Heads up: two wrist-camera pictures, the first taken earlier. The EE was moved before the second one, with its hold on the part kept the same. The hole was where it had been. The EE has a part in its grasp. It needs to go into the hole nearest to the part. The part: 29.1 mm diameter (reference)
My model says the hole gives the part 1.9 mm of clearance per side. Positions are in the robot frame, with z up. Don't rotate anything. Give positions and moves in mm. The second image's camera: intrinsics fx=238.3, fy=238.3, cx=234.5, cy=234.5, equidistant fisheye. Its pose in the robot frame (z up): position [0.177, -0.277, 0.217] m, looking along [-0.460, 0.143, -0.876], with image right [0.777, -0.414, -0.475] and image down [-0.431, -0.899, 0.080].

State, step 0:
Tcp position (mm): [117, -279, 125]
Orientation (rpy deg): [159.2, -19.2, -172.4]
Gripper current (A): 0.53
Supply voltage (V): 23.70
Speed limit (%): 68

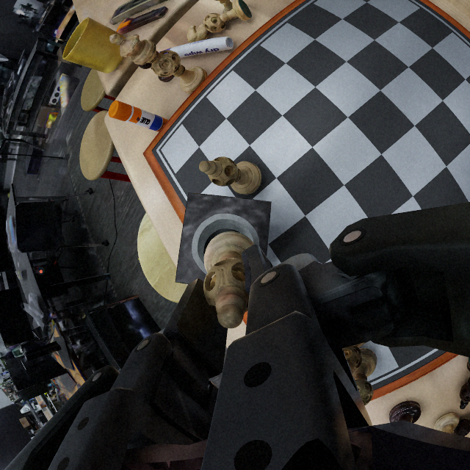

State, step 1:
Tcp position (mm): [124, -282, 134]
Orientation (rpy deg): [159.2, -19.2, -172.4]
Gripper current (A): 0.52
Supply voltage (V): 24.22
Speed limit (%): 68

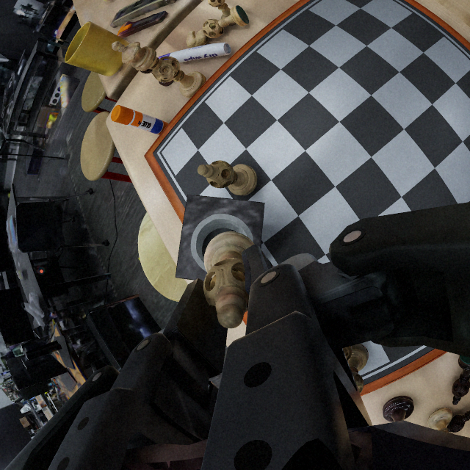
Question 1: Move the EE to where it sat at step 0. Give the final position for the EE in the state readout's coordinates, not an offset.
[117, -279, 125]
